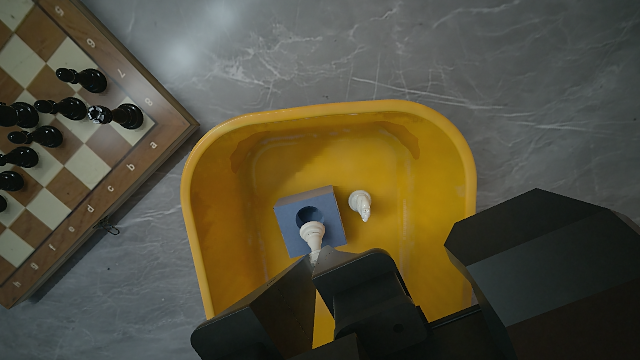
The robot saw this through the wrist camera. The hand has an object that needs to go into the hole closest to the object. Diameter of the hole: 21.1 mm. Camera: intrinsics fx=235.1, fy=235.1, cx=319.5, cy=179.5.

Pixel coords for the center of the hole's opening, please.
(309, 219)

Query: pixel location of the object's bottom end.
(312, 229)

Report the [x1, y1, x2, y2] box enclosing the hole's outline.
[295, 206, 323, 232]

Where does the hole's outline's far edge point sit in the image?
(308, 232)

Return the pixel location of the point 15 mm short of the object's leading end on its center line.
(315, 246)

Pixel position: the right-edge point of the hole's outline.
(323, 220)

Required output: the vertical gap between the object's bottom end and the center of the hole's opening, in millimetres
5

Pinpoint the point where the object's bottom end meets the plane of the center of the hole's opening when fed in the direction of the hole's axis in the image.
(312, 226)

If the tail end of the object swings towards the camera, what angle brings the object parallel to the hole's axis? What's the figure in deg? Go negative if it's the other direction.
24

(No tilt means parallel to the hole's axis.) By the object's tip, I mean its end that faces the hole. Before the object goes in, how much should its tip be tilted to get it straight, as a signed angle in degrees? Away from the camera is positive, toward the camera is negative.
+24°

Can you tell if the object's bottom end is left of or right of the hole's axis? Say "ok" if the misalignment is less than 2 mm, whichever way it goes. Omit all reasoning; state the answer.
Right

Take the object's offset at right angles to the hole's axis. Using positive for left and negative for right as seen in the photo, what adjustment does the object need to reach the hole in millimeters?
+3 mm

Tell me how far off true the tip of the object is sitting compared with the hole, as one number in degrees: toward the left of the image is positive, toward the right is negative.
14°

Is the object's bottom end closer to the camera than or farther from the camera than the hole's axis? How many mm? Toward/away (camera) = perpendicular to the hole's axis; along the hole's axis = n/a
5 mm farther

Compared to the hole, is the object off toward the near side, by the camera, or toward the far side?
Toward the far side, 5 mm.
